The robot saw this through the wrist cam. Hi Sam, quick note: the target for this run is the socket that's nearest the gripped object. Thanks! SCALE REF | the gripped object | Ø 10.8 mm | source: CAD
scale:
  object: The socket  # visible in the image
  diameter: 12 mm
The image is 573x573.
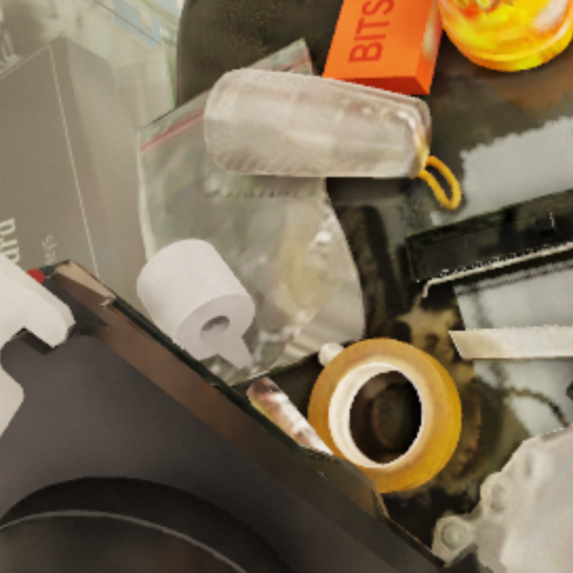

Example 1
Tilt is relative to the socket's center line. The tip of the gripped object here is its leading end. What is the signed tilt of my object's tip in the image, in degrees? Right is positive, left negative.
-4°

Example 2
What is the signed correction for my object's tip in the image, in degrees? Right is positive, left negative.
4°

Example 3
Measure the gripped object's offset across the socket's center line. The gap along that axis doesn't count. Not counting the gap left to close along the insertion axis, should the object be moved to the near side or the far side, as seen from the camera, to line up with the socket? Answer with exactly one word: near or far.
near

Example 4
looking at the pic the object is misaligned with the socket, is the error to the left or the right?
to the right
